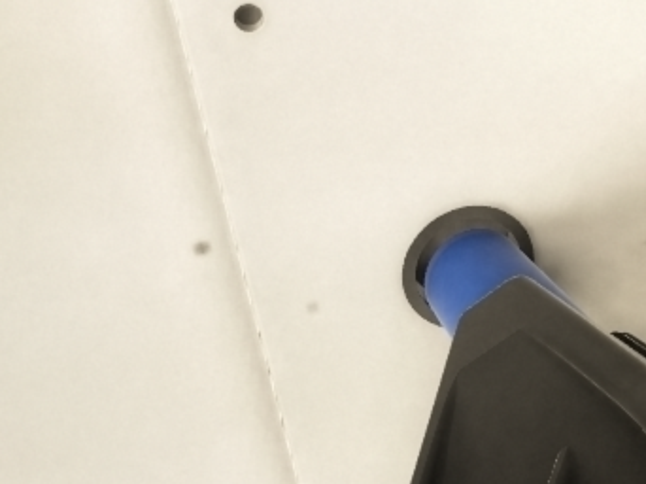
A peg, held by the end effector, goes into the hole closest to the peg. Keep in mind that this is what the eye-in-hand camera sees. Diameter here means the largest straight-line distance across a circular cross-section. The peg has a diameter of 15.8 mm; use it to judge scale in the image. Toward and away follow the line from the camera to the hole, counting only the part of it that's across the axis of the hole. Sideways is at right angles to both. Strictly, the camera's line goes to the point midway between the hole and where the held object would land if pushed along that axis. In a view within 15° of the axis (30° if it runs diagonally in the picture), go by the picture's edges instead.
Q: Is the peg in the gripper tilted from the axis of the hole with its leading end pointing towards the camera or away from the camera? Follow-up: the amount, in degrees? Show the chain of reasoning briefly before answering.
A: Leading end at (473, 276)
10 mm back along its center line: (494, 302)
If it were straight, that would be at (490, 308)
The difference has a component of 3.3 px towards the camera
At about 5.83 px/mm, that's 3.3 / 5.83 = 0.6 mm
Its tail end leans asin(0.6 / 10) = 3° that way, so its leading end points away from the camera
Final answer: 3 degrees away
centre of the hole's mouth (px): (469, 268)
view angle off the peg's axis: 29 degrees
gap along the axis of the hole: 2.3 mm
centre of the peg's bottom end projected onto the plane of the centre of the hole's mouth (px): (469, 269)
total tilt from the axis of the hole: 6 degrees
